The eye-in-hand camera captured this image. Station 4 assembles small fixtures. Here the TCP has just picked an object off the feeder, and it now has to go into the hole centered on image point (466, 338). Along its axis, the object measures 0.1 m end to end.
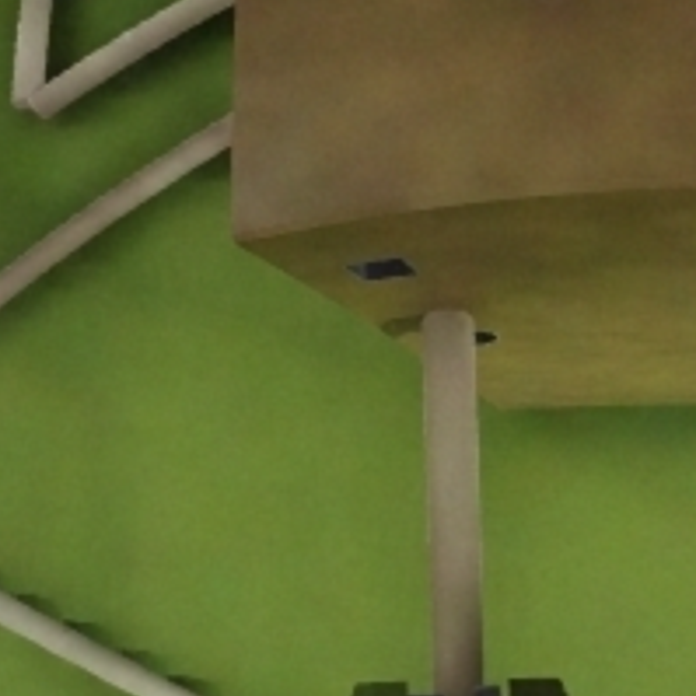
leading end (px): (447, 314)
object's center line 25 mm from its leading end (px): (456, 614)
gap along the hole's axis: 0 mm
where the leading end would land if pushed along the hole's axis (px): (447, 311)

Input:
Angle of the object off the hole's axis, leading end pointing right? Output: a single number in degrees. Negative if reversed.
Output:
0

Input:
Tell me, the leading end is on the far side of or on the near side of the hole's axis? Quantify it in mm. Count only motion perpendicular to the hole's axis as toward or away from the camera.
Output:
near side, 10 mm
